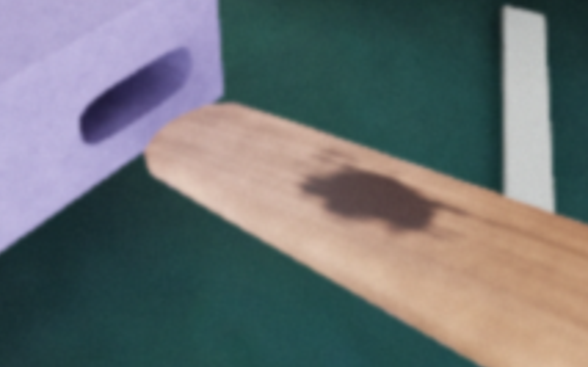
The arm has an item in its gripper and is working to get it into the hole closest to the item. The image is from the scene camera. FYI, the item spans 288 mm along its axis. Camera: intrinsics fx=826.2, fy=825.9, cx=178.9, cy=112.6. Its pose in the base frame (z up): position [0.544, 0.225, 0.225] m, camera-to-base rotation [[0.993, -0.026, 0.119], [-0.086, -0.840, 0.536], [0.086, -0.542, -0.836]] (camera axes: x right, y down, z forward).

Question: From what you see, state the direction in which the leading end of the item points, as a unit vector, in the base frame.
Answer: [-0.61, 0.66, -0.44]
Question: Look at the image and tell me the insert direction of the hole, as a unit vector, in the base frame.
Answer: [-0.63, 0.70, -0.35]
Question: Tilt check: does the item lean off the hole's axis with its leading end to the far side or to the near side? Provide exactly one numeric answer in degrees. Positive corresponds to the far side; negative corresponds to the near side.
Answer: 4
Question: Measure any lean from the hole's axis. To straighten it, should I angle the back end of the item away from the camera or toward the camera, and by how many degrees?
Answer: Away from the camera, 4 degrees
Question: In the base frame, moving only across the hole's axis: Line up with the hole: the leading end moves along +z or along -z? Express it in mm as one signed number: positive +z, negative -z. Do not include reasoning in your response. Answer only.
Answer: 3.9
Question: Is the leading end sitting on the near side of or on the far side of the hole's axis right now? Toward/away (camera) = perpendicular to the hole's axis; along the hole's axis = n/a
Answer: Far side
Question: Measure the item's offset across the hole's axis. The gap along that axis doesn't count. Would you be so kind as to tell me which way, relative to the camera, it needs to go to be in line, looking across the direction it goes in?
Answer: Toward the camera
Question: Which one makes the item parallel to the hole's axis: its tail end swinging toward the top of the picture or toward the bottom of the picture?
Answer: Down
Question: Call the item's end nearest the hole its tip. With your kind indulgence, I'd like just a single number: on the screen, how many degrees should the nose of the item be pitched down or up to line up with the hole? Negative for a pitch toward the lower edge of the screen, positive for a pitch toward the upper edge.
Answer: +3°
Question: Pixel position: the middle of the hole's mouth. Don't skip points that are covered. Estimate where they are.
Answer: (138, 94)
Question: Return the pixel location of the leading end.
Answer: (170, 126)
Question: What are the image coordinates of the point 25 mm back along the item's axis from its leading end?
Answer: (280, 176)
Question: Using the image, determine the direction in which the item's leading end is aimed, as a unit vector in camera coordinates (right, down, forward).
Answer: [-0.70, -0.30, 0.65]
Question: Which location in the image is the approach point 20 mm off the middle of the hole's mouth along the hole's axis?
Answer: (222, 139)
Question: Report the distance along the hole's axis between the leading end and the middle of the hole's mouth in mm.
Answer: 6.9 mm
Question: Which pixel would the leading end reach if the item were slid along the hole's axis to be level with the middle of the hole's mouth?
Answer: (143, 111)
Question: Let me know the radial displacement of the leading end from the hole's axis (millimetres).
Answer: 4.2
